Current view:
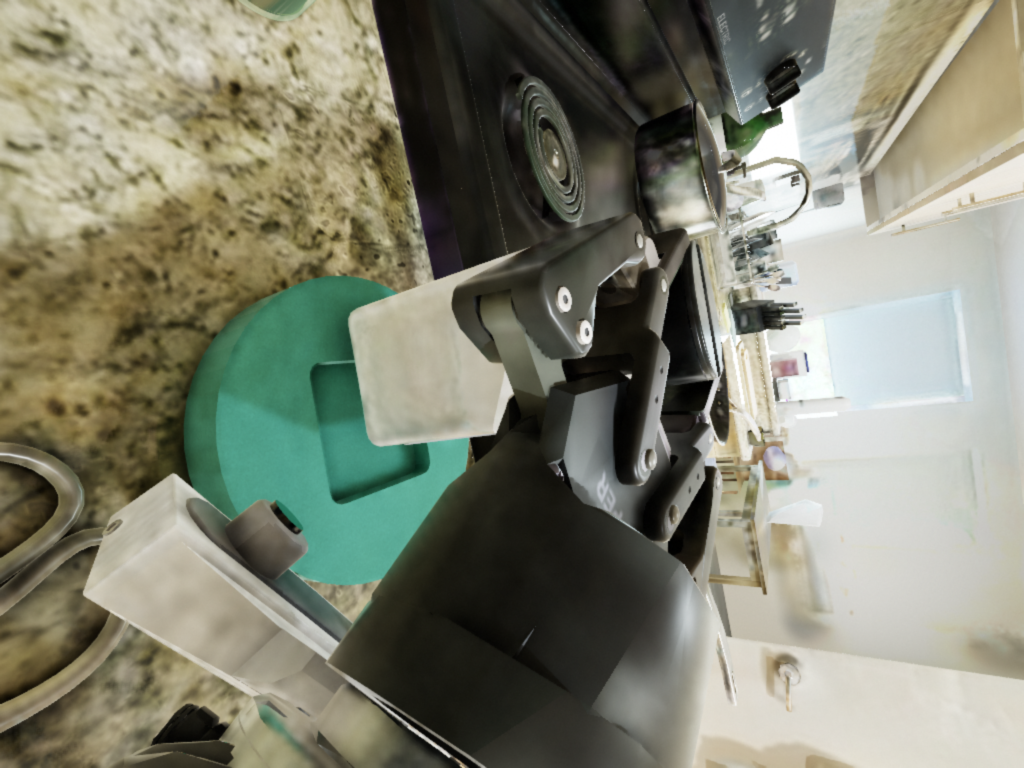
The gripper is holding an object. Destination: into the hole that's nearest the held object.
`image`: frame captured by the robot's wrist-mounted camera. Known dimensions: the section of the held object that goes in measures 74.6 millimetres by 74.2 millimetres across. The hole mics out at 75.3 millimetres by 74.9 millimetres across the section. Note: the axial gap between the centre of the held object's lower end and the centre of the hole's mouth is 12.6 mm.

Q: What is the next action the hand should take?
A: Shift the object 25.0 mm toward the bottom of the picture and 15.3 mm toward the viewer. Then push it straight in.
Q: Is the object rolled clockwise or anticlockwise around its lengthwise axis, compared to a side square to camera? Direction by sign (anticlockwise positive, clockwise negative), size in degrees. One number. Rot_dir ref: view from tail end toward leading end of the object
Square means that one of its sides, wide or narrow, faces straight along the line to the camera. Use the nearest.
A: -5
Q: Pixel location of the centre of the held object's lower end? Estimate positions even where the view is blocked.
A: (405, 375)
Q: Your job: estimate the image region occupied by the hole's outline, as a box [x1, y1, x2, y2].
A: [307, 355, 431, 509]
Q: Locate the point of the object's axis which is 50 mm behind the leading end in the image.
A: (472, 360)
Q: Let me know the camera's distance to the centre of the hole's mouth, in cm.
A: 27.5 cm
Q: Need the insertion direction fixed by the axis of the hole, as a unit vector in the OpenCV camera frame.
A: [-0.84, 0.13, 0.53]
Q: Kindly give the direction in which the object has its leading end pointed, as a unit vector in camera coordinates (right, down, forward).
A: [-0.84, 0.15, 0.52]
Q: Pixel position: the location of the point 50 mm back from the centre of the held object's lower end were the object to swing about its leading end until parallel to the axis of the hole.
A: (472, 362)
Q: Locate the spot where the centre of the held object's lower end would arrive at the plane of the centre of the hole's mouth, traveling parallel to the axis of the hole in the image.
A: (390, 378)
